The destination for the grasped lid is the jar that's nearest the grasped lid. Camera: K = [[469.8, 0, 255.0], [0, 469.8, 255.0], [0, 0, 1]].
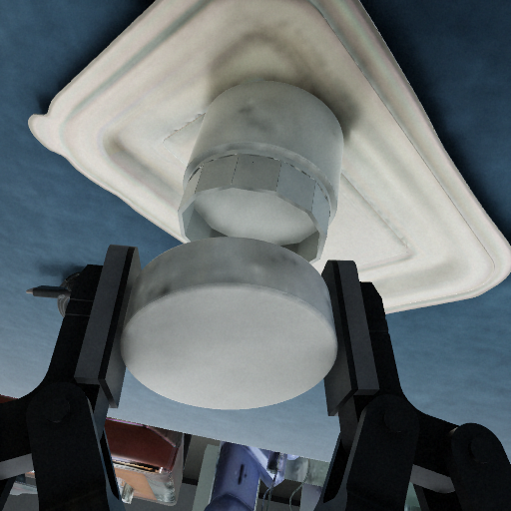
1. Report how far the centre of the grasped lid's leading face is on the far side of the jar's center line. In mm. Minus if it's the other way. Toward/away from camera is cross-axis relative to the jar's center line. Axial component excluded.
-5.2

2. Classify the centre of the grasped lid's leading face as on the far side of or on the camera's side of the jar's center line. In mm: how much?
camera's side, 5.2 mm
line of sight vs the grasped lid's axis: 51 deg

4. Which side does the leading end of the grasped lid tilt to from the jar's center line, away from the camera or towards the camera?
away

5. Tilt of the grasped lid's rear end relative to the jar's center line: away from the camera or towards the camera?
towards
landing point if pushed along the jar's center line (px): (249, 226)
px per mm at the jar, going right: 3.2
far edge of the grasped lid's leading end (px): (222, 362)

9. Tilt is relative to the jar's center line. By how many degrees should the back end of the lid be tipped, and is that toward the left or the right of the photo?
9°, toward the left.

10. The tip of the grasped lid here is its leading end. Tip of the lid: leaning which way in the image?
Left
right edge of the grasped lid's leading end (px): (326, 317)
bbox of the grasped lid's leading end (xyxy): [130, 235, 329, 362]
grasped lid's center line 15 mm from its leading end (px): (229, 355)
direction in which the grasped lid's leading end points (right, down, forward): [-0.02, -0.70, 0.72]
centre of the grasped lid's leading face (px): (231, 308)
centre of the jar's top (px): (250, 236)
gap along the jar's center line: 28.2 mm
